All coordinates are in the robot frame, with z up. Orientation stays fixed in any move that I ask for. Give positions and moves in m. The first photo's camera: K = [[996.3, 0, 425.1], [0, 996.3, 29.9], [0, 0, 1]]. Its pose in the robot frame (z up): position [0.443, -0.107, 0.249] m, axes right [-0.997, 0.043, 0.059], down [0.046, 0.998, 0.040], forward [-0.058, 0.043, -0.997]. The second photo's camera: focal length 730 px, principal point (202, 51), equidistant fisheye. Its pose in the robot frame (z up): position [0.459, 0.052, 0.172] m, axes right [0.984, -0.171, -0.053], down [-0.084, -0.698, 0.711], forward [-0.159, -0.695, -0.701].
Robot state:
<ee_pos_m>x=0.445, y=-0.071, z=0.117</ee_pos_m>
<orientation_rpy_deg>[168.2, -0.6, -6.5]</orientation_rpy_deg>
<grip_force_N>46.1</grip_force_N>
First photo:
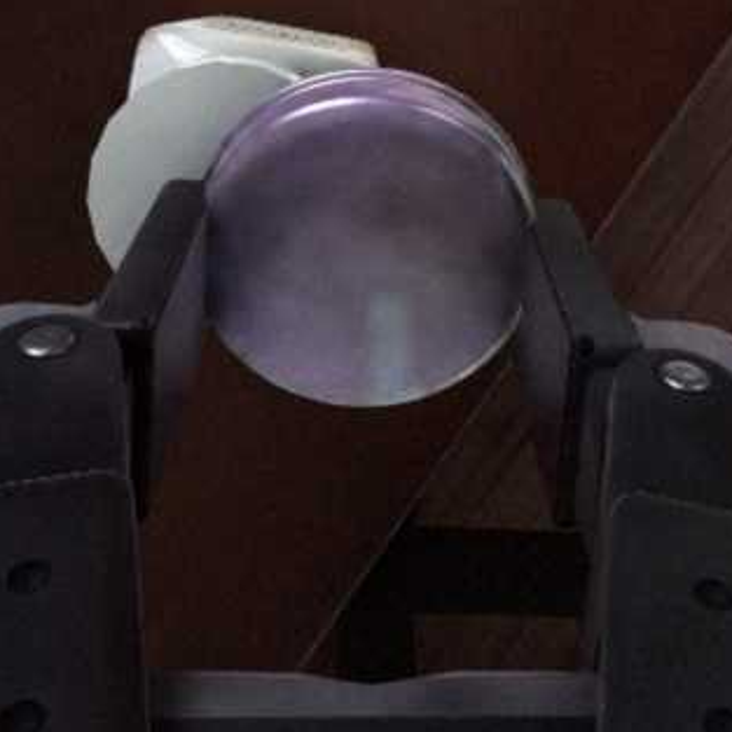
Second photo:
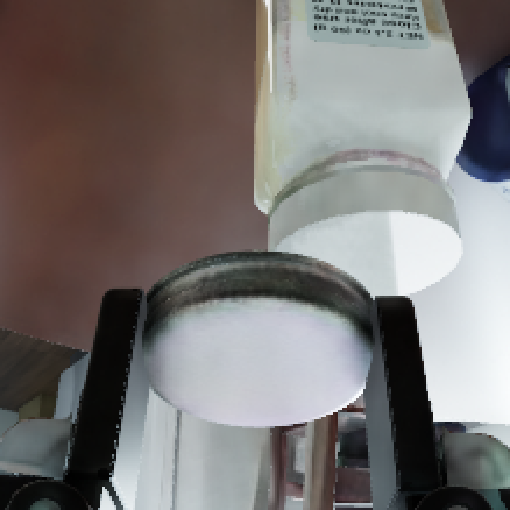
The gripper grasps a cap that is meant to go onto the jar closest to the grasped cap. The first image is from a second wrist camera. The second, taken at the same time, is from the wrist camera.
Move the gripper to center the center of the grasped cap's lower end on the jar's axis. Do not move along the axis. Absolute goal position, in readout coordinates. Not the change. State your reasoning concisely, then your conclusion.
Now at x=0.445, y=-0.071, z=0.117
Move by x=0.021, y=-0.002, z=0.000
x: 0.445 + 0.021 = 0.466
y: -0.071 - 0.002 = -0.073
z: 0.117 + 0.000 = 0.117
=> x=0.466, y=-0.073, z=0.117
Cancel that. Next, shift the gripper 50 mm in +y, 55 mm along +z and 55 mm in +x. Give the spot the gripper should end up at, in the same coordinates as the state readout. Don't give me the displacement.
x=0.500, y=-0.021, z=0.172
